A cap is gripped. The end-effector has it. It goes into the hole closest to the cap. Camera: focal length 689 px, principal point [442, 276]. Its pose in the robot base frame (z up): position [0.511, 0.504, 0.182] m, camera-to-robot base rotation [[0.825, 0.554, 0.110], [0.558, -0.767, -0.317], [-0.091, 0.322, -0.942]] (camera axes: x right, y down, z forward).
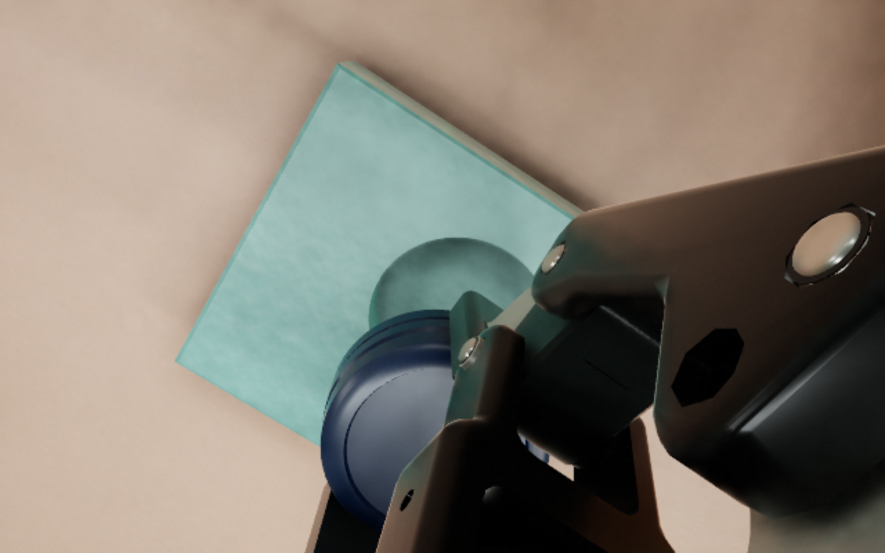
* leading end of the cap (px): [433, 405]
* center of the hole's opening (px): [458, 325]
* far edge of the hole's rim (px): [442, 403]
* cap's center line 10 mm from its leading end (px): [434, 427]
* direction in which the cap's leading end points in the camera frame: [-0.05, -0.29, 0.96]
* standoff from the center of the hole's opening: 30 mm
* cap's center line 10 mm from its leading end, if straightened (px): [428, 429]
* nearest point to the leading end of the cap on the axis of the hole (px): [448, 379]
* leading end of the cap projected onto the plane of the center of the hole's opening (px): [445, 347]
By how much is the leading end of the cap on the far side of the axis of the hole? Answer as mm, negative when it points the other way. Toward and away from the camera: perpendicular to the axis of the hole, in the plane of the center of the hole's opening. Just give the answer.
7
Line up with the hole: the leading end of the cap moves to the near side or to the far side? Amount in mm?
near side, 7 mm
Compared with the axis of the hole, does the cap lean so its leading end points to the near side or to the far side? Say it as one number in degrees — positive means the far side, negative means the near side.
4
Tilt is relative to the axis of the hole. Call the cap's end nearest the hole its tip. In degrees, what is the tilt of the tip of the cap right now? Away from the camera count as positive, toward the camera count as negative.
+4°
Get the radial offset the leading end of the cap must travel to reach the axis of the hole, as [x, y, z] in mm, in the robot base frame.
[-0.9, 7.3, 0.0]
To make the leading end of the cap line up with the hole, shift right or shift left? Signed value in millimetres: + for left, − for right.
-2
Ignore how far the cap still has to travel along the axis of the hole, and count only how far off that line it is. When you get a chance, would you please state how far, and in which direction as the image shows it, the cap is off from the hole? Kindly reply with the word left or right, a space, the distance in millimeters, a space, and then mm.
left 2 mm
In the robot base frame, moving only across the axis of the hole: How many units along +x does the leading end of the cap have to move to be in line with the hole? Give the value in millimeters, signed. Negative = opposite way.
-1
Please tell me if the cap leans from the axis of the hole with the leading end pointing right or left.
left
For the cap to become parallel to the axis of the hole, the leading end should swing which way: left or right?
right
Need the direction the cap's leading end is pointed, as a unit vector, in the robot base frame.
[-0.09, -0.11, -0.99]
